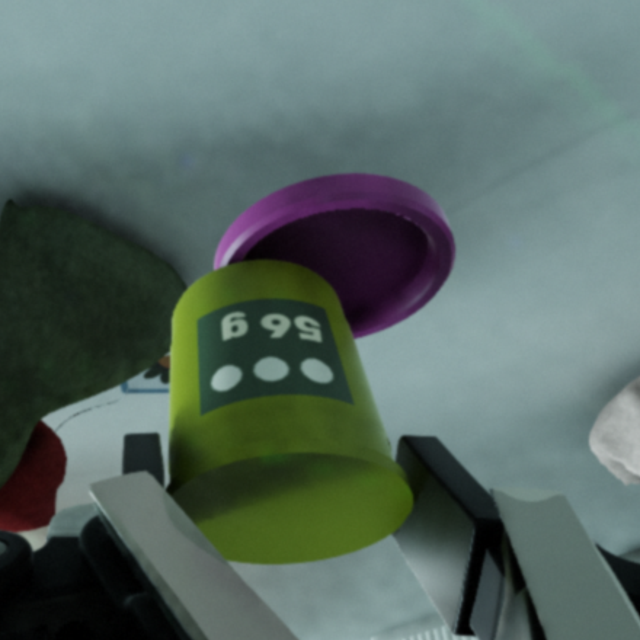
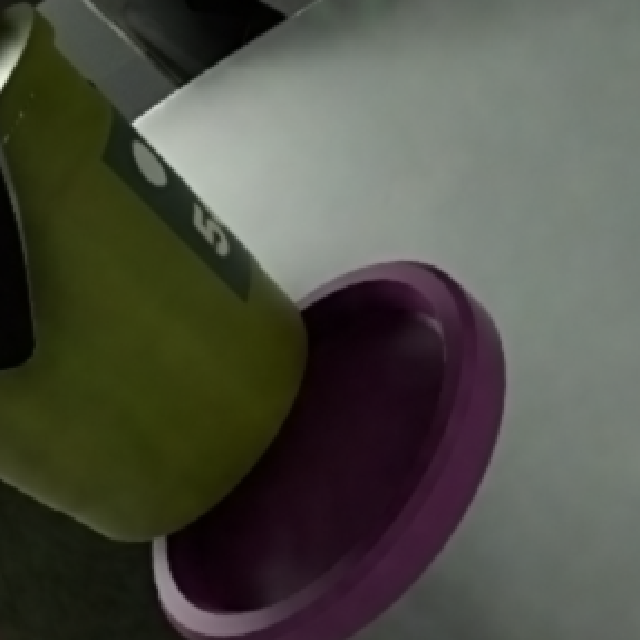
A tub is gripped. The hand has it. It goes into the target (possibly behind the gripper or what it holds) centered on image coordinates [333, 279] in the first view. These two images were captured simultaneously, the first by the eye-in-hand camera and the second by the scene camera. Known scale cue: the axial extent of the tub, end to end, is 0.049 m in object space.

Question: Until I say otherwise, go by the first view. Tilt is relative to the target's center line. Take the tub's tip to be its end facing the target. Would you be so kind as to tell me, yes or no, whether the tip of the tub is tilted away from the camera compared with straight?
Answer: Yes
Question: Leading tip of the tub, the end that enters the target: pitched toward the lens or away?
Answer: Away
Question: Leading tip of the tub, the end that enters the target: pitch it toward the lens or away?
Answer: Toward the lens
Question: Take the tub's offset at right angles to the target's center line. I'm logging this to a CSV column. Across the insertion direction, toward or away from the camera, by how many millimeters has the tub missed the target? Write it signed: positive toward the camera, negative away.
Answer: -5.4
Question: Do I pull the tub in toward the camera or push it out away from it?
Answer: Pull it in toward the camera, 5.4 mm.
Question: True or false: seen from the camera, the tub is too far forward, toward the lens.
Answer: False
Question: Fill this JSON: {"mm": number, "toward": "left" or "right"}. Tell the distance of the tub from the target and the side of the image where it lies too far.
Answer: {"mm": 17.7, "toward": "left"}
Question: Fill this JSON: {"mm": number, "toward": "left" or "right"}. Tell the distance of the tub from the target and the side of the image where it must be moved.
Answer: {"mm": 17.7, "toward": "right"}
